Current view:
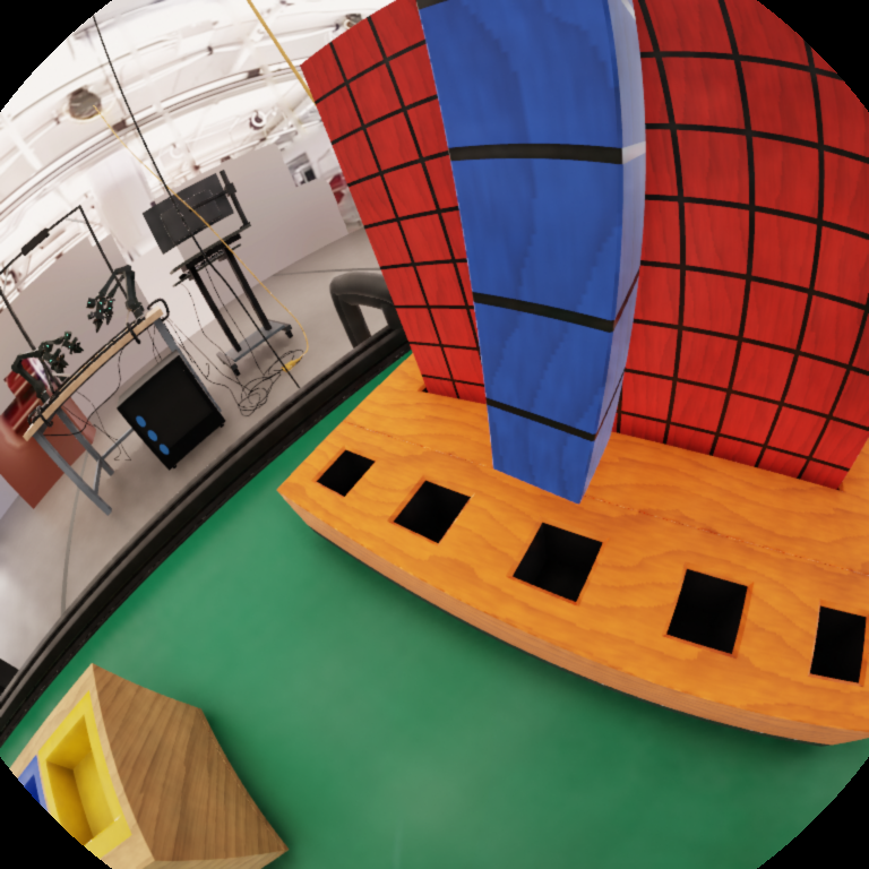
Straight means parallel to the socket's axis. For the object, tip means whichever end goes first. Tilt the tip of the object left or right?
Right
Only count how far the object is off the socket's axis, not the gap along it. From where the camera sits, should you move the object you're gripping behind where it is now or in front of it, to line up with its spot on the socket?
In front
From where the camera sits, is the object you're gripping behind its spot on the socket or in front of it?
Behind
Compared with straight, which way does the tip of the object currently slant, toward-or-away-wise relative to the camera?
Away from the camera
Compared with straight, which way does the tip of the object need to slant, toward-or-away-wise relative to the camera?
Toward the camera
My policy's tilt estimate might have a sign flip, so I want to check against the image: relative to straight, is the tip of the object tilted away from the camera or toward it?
The tip is tilted away from the camera.
